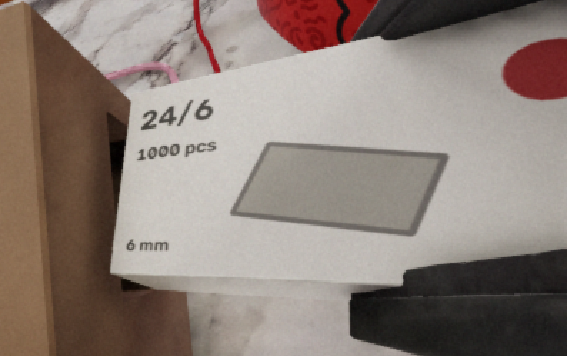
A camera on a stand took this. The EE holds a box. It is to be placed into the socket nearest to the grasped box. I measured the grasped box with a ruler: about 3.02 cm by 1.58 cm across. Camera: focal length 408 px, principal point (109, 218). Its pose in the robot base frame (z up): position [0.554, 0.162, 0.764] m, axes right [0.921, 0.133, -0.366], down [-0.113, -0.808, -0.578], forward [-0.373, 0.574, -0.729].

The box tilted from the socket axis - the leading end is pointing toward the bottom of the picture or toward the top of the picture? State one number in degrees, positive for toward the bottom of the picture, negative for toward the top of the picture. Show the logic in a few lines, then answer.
Leading end at (143, 194)
50 mm back along its center line: (564, 161)
If it were straight, that would be at (522, 140)
The difference has a component of 25.6 px toward the bottom of the picture
At about 8.68 px/mm, that's 25.6 / 8.68 = 2.9 mm
Its rear end leans asin(2.9 / 50) = 3° that way, so its leading end points toward the top of the picture
=> -3
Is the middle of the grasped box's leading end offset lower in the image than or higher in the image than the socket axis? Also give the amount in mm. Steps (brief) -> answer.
Leading end at (143, 194), socket at (133, 208)
Gap along the axis ≈ 5.7 mm
Pushed straight in, it lands at (112, 198)
Its miss has a component of 12.5 px toward the top of the picture
Scale that way ≈ 5.32 px/mm
Offset = 12.5 / 5.32 = 2.3 mm
=> Higher, 2.3 mm
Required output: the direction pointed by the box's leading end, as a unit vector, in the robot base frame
[-0.98, 0.17, -0.11]
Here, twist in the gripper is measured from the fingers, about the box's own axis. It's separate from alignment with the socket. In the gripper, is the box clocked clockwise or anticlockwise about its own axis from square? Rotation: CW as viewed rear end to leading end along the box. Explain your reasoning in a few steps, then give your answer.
Across its leading end, its midline runs from (133, 282) to (152, 115)
Square in the fingers, that would run from (135, 283) to (150, 114)
So it's rolled about 2° clockwise
=> Clockwise
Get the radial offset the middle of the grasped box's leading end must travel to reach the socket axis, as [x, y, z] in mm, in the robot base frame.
[0.0, 4.9, -9.4]
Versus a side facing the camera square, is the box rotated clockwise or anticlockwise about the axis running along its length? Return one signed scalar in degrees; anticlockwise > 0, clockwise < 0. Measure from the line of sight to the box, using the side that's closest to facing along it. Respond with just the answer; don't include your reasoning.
-22
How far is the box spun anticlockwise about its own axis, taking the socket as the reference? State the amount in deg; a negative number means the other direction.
-15
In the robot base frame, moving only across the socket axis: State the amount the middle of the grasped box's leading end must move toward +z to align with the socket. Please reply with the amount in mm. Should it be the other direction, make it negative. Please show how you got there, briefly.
Move toward the bottom of the picture ≈ 2.4 mm, along [0.00, -0.76, -0.64]
Move away from the viewer ≈ 10.3 mm, along [0.00, 0.64, -0.76]
z: 2.4 × -0.64 + 10.3 × -0.76 = -9.4 mm
=> -9.4
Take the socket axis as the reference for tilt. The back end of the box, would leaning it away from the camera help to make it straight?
Yes
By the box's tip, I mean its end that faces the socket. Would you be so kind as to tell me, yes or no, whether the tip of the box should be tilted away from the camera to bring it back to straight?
No
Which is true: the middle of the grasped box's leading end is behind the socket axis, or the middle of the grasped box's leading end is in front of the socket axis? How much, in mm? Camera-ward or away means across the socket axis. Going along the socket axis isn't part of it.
In front, 10.3 mm
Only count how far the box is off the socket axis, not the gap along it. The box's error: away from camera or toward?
Toward the camera.
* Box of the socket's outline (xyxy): [106, 110, 155, 303]
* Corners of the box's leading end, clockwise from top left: (131, 92), (170, 135), (155, 289), (108, 273)
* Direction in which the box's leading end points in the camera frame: [-0.84, 0.04, 0.54]
